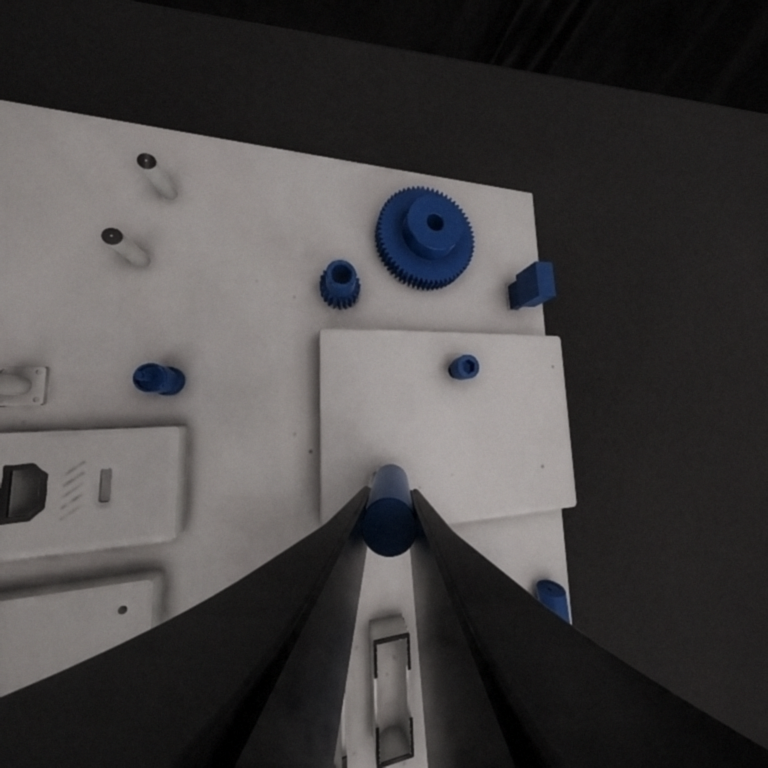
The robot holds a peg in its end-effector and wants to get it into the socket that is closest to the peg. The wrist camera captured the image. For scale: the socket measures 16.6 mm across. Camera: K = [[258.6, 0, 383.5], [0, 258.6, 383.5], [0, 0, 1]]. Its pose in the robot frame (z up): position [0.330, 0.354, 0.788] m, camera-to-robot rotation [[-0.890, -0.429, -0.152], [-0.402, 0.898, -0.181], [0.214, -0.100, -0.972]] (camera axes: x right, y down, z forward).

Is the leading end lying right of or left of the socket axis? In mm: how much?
right, 0.3 mm
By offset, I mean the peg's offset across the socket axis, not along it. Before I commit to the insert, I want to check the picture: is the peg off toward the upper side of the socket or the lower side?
It's off toward the upper side in the picture.
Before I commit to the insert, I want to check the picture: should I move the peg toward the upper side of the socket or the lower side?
Move it toward the lower side in the picture.
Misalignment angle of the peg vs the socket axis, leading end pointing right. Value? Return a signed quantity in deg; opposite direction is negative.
15
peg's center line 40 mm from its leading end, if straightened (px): [420, 514]
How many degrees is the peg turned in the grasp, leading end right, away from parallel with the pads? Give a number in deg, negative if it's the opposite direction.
0
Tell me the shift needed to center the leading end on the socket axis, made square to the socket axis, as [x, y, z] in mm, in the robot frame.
[-1.6, 4.2, 0.0]
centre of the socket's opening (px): [384, 484]
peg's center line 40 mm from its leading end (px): [389, 514]
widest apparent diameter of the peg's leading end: 35 px
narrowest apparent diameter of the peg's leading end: 34 px
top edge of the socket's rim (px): [384, 467]
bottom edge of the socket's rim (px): [384, 501]
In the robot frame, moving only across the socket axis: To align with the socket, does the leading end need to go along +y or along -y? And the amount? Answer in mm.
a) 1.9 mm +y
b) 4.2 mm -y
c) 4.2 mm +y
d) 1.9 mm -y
c
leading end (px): [391, 481]
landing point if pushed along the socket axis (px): [385, 475]
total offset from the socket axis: 4.5 mm
